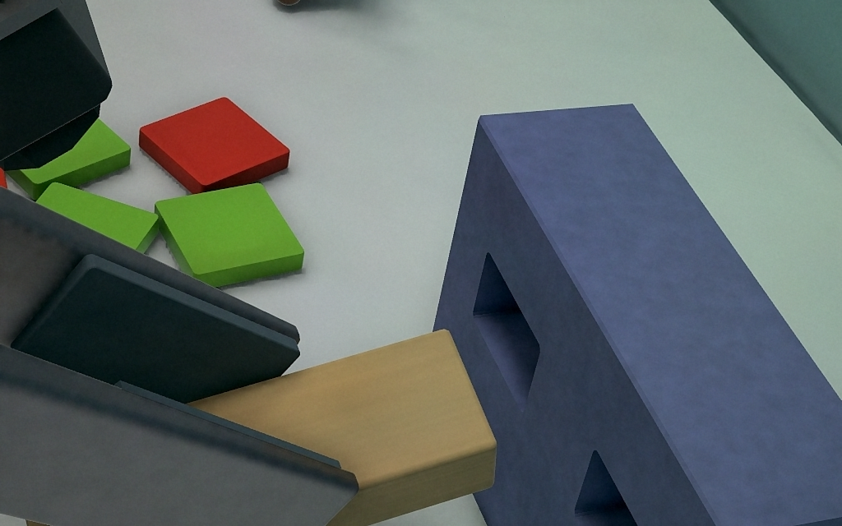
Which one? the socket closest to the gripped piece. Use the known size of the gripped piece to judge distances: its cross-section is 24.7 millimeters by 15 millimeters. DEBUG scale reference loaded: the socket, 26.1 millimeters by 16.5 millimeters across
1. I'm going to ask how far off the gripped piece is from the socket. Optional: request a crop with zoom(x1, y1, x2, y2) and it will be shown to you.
zoom(280, 126, 680, 526)
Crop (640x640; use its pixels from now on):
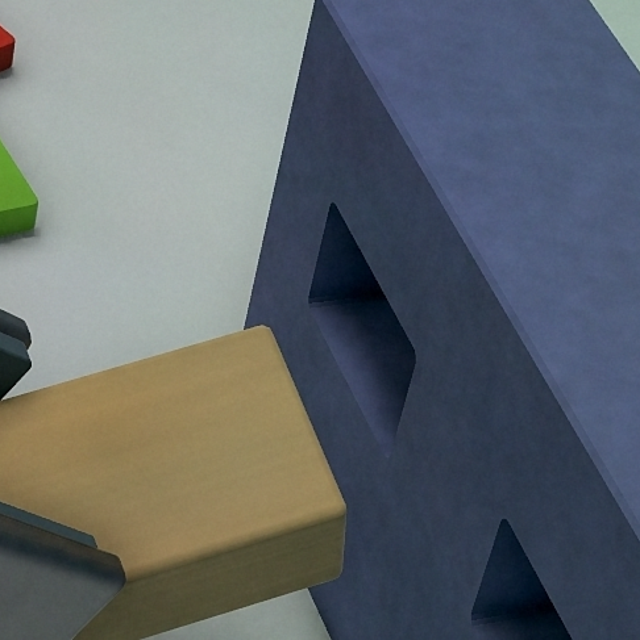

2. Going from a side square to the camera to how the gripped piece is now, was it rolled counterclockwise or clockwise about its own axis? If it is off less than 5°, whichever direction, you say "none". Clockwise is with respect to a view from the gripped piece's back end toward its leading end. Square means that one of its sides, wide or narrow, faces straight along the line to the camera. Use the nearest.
Counterclockwise

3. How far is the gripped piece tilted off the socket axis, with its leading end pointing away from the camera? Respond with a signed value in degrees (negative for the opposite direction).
-10

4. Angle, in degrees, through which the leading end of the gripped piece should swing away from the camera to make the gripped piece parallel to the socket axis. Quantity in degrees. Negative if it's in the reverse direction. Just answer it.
10

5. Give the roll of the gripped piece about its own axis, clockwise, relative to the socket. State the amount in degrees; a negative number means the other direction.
10

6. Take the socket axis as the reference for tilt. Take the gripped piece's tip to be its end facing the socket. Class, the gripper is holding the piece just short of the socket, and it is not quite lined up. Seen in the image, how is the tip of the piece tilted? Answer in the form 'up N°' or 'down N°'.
up 9°

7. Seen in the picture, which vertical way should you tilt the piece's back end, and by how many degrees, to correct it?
Up, 9°

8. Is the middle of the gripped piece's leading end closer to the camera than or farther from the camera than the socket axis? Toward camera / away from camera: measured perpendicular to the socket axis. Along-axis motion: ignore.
Closer

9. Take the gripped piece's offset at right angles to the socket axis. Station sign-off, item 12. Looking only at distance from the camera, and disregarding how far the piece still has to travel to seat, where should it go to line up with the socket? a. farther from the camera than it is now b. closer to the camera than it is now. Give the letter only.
a

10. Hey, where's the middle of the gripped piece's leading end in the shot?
[307, 448]

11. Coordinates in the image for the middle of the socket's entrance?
[359, 328]

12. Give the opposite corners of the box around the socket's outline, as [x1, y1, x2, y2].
[306, 197, 417, 462]

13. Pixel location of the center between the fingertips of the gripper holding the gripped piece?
[2, 514]

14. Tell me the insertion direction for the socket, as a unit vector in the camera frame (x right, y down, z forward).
[0.93, -0.10, 0.34]

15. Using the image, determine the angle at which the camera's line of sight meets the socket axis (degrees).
67

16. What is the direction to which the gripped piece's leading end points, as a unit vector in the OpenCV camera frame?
[0.95, -0.27, 0.19]

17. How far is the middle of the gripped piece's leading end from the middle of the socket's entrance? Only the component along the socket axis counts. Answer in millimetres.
13 mm

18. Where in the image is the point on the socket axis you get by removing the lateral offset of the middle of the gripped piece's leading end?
[255, 341]
